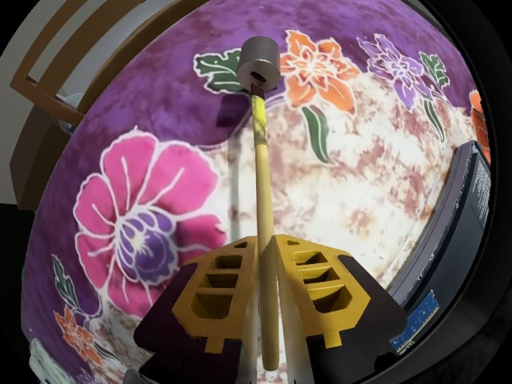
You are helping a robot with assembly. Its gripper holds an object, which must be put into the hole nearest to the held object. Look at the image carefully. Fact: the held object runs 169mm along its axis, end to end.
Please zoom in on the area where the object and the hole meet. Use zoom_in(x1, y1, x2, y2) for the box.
zoom_in(200, 60, 300, 160)
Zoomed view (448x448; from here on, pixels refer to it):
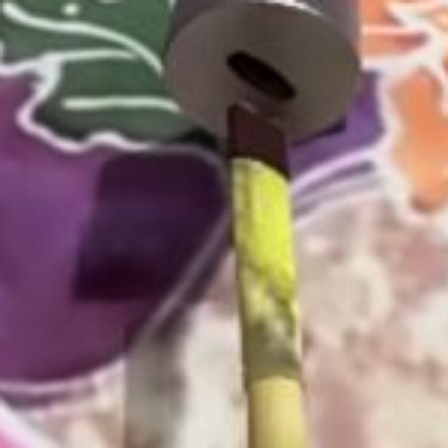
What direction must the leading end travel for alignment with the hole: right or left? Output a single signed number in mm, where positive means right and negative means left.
0
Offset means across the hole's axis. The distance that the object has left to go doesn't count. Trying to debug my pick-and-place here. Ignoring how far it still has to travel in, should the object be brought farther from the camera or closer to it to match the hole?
Closer
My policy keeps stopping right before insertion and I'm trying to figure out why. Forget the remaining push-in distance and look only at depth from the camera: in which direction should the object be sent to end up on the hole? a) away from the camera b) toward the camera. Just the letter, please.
b
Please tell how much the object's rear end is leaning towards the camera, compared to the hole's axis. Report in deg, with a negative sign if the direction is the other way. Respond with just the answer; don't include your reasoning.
-8
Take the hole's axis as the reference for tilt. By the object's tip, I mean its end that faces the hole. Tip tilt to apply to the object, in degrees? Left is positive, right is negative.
-6°
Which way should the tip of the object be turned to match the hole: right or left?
Right
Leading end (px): (256, 116)
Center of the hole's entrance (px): (261, 77)
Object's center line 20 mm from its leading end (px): (263, 236)
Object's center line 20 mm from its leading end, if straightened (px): (246, 223)
